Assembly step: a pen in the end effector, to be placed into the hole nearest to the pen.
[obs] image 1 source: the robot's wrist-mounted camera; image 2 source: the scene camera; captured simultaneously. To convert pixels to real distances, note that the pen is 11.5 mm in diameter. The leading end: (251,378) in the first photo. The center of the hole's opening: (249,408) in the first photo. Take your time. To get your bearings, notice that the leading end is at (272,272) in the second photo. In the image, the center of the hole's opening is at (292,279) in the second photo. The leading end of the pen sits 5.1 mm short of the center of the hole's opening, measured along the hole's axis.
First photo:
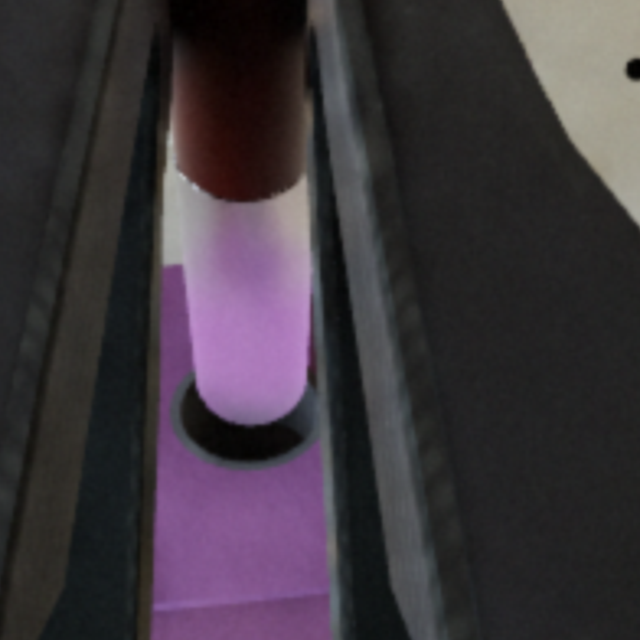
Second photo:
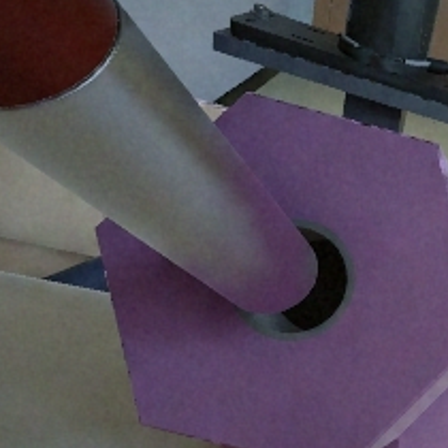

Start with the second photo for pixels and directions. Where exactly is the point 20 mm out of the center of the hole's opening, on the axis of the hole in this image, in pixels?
(206,260)
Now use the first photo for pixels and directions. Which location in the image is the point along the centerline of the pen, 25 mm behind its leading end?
(247,251)
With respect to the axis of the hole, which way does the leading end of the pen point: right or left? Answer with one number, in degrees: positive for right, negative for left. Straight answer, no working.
0
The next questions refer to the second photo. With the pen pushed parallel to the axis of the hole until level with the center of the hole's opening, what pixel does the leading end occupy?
(290,277)
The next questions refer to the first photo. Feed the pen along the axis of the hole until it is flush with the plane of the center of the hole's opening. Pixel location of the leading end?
(253,409)
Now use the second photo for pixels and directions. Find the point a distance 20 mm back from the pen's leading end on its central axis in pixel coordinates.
(193,199)
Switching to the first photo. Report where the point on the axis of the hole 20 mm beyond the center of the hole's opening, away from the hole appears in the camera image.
(242,275)
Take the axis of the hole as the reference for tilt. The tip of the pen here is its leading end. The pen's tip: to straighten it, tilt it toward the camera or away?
Toward, by 15°.
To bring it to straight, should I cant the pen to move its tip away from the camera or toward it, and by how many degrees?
Tip toward the camera, 15°
